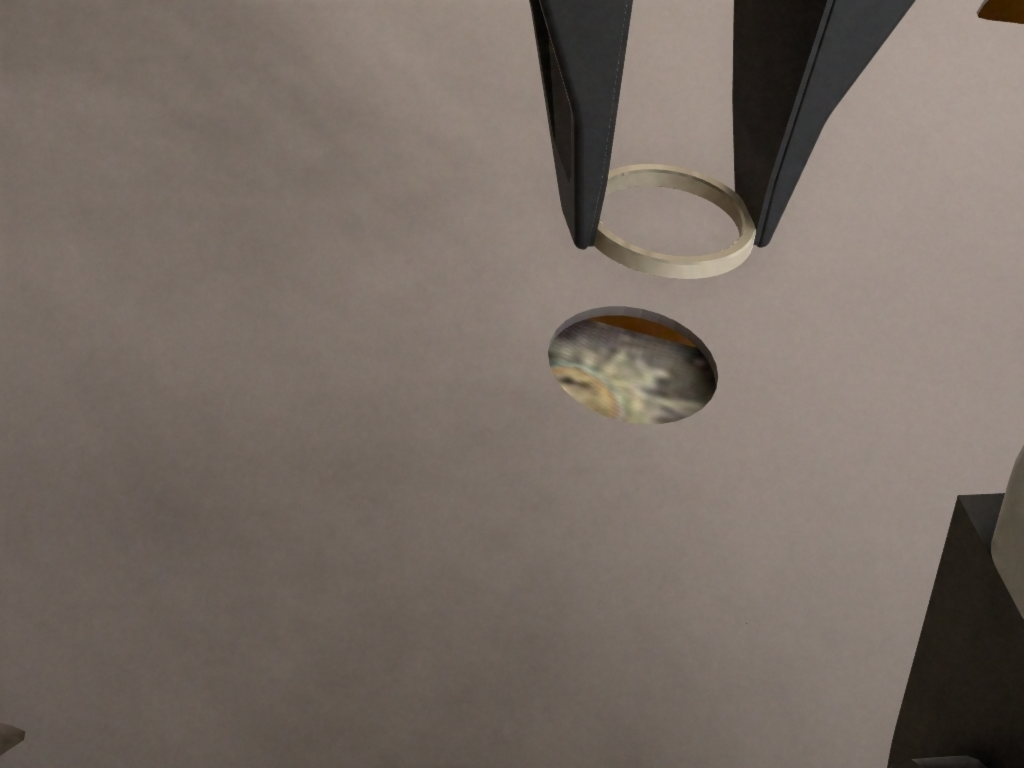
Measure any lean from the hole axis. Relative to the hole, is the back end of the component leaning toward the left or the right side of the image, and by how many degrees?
Toward the left side, 2 degrees
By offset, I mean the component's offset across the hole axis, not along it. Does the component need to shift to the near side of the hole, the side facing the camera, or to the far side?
near
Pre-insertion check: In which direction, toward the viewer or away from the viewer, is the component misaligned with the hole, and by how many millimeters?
Away from the viewer, 2.8 mm
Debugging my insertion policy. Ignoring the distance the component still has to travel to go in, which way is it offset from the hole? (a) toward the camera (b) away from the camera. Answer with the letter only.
b
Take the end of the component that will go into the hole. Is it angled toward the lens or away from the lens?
Toward the lens
